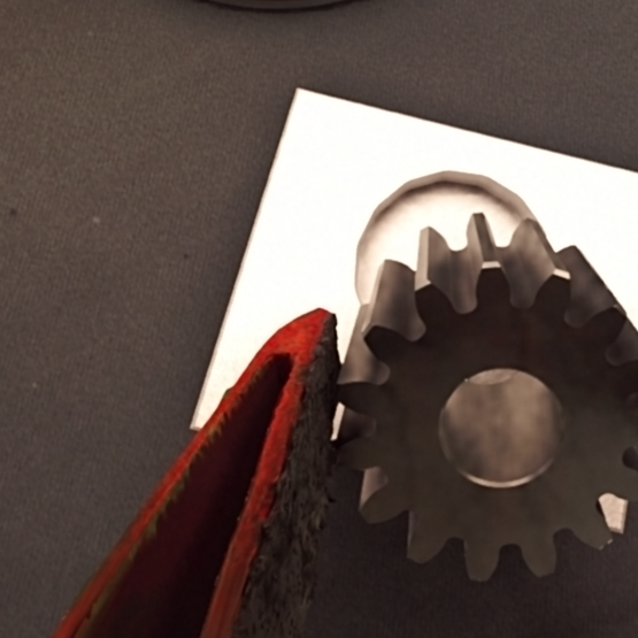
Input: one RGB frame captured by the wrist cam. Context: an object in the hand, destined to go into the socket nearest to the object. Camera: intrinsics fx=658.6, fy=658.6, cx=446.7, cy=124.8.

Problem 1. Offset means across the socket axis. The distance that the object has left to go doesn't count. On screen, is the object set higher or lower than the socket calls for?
lower
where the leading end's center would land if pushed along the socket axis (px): (462, 329)
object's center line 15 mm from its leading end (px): (494, 386)
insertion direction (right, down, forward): [-0.07, 0.26, 0.96]
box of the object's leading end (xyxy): [357, 213, 614, 460]
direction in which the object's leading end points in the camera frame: [-0.02, -0.12, 0.99]
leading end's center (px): (486, 338)
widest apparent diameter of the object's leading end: 260 px
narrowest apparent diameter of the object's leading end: 246 px
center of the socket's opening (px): (454, 268)
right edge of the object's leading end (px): (616, 341)
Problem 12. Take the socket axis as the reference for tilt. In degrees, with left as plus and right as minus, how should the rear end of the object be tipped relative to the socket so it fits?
-2.9°
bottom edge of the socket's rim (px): (455, 376)
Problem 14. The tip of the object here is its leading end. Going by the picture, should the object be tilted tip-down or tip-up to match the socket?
tip-down
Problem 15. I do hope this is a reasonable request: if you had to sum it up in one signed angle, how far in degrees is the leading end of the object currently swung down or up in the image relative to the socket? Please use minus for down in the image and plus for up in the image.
+21.7°
